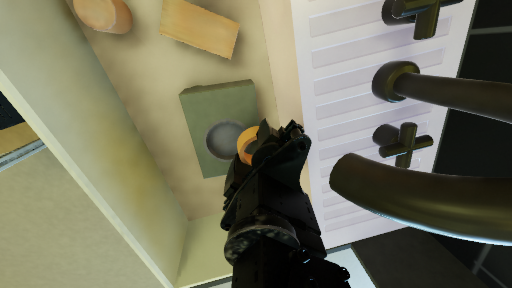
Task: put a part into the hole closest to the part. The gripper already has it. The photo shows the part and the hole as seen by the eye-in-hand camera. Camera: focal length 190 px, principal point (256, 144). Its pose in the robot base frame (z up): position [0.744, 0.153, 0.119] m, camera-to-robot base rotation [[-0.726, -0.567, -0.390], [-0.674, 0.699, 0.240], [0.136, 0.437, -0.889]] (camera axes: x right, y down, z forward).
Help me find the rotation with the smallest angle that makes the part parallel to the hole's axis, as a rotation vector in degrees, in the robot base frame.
[5, 11, 0]
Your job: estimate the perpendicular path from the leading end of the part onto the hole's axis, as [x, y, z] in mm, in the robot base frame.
[20.4, 20.9, 0.0]
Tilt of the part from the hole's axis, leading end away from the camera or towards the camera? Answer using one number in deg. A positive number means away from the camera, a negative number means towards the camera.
-12
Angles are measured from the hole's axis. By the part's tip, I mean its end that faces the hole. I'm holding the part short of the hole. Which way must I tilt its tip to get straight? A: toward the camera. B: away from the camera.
B
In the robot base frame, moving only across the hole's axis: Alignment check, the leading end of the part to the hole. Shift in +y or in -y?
+y
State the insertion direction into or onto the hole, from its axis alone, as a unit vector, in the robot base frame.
[0.00, 0.00, -1.00]
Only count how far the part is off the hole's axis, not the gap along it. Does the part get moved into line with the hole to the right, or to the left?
left
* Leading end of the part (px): (256, 142)
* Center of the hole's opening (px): (227, 141)
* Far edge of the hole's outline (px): (231, 159)
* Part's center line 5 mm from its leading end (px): (257, 145)
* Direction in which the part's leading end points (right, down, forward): [-0.22, -0.59, 0.77]
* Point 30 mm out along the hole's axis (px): (227, 155)
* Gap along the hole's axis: 10.1 mm
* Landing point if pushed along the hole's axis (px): (255, 138)
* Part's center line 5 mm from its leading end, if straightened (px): (257, 144)
